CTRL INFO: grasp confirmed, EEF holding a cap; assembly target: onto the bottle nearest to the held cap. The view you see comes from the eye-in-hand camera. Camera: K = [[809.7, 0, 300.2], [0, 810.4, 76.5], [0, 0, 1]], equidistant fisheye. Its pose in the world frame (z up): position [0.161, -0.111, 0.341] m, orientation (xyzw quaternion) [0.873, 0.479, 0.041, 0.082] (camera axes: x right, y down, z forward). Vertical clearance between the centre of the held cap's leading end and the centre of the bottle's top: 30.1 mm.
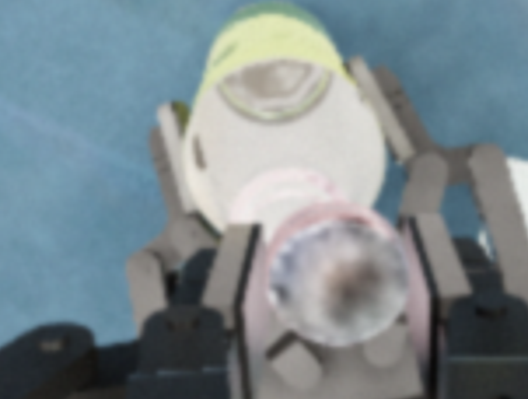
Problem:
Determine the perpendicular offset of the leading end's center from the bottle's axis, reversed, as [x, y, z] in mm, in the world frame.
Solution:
[0.7, -10.9, 0.0]
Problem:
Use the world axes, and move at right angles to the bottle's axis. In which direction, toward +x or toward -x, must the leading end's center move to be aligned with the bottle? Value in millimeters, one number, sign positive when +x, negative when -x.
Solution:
+0.7
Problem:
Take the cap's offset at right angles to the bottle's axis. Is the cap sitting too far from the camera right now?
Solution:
No
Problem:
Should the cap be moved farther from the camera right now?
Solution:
Yes
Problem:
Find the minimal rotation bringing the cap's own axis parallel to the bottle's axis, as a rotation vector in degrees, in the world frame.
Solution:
[-2, 0, 0]
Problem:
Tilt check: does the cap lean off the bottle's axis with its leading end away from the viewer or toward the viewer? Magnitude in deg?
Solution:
1 degree toward
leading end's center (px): (335, 266)
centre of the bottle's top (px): (293, 239)
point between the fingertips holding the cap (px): (336, 279)
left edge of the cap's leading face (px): (263, 266)
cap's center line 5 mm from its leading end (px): (335, 277)
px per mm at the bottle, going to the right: 4.2
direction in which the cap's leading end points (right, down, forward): [0.03, -0.20, 0.98]
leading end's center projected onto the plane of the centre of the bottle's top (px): (331, 214)
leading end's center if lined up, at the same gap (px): (290, 295)
